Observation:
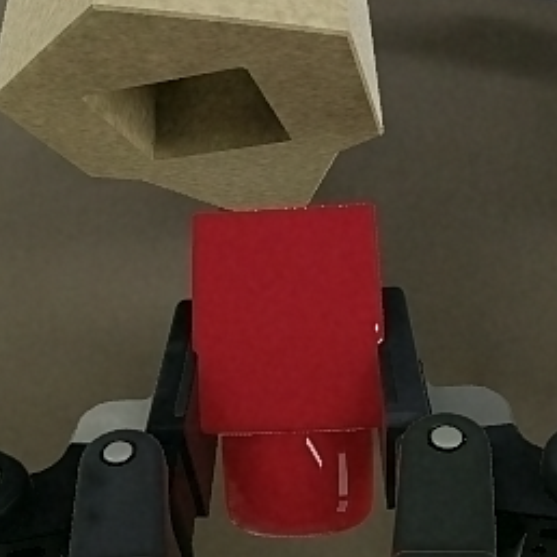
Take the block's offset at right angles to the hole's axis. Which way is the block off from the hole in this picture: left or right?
right

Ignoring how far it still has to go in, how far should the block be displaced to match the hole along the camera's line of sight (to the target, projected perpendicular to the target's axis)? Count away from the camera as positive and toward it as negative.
+4.8 mm
